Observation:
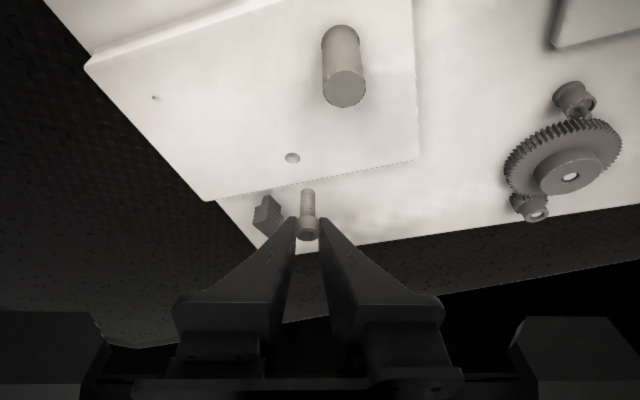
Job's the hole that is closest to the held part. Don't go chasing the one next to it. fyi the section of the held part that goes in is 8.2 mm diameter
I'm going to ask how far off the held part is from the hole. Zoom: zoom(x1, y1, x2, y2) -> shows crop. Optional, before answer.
zoom(250, 150, 360, 260)
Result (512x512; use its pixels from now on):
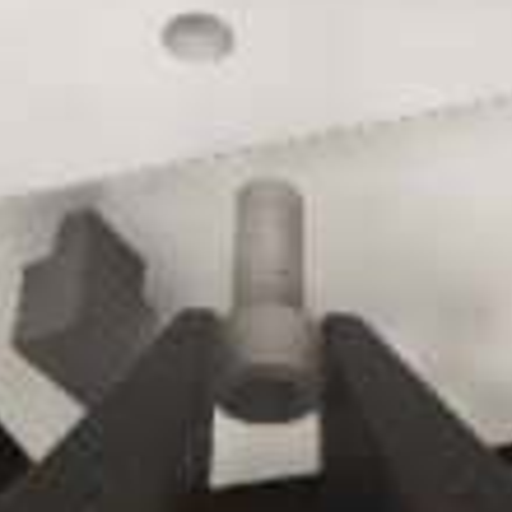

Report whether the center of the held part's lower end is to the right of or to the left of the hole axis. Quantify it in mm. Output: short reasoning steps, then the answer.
Leading end at [269, 199], hole at [198, 40]
Gap along the axis ≈ 25.2 mm
Pushed straight in, it lands at [273, 54]
Its miss has a component of 75.4 px to the right
Scale that way ≈ 7.62 px/mm
Offset = 75.4 / 7.62 = 9.9 mm
Final answer: right, 9.9 mm

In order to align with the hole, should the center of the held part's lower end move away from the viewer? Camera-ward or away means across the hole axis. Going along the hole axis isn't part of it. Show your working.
Leading end at [269, 199], hole at [198, 40]
Gap along the axis ≈ 25.2 mm
Pushed straight in, it lands at [273, 54]
Its miss has a component of 10.4 px away from the viewer
Scale that way ≈ 5.54 px/mm
Offset = 10.4 / 5.54 = 1.9 mm
Final answer: no

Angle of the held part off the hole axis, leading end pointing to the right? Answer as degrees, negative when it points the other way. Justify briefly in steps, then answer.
Leading end at [269, 199]
20 mm back along its center line: [268, 334]
If it were straight, that would be at [266, 334]
The difference has a component of 2.4 px to the right
At about 8.87 px/mm, that's 2.4 / 8.87 = 0.3 mm
Its rear end leans asin(0.3 / 20) = 1° that way, so its leading end points to the left
Final answer: -1

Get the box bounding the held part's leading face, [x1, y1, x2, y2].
[235, 177, 303, 221]

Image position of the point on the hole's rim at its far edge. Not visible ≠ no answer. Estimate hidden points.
[198, 65]
